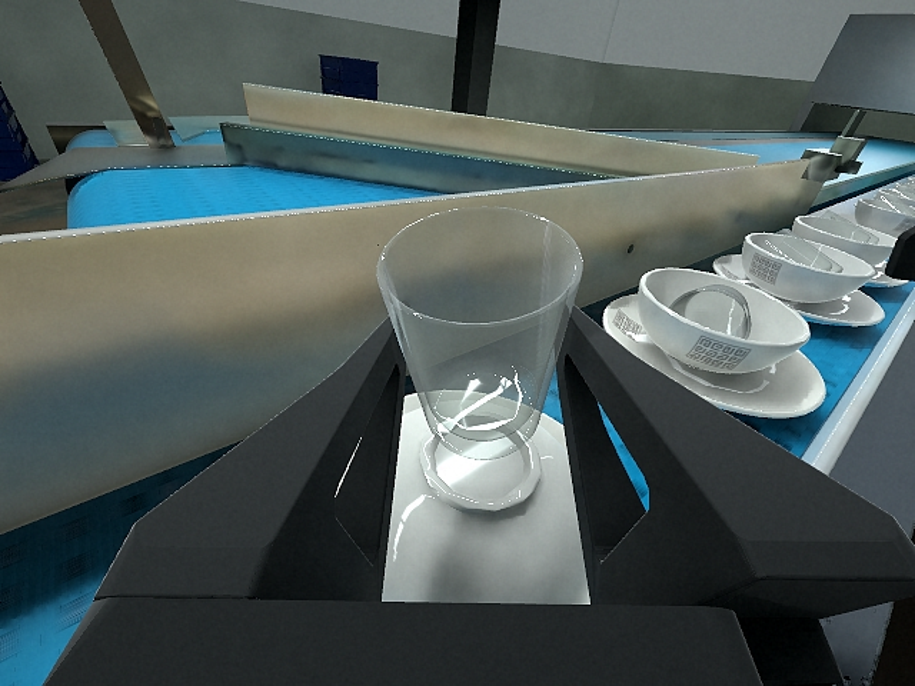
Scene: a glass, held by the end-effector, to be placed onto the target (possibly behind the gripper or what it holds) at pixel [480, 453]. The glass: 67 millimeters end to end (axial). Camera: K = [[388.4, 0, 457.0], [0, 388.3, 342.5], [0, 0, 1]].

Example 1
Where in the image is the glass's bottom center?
(482, 410)

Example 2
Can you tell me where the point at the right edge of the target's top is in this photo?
(542, 467)

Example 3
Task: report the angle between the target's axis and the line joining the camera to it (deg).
39

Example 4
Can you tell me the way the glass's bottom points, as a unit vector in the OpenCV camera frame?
[0.06, 0.68, 0.73]

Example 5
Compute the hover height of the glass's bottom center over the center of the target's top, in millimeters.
15.9

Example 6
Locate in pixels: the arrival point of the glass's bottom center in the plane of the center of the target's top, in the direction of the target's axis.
(476, 439)

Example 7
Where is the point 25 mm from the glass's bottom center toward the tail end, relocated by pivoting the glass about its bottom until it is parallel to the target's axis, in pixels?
(493, 356)

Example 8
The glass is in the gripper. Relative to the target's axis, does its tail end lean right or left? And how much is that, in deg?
7° left

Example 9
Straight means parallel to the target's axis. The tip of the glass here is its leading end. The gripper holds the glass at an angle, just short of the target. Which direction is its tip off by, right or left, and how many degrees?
Right, 7 degrees

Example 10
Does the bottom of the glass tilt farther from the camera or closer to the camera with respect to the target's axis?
Farther

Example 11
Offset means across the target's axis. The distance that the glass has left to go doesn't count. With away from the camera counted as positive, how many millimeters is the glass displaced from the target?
6.0 mm

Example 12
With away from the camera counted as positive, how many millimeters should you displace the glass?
-6.0 mm
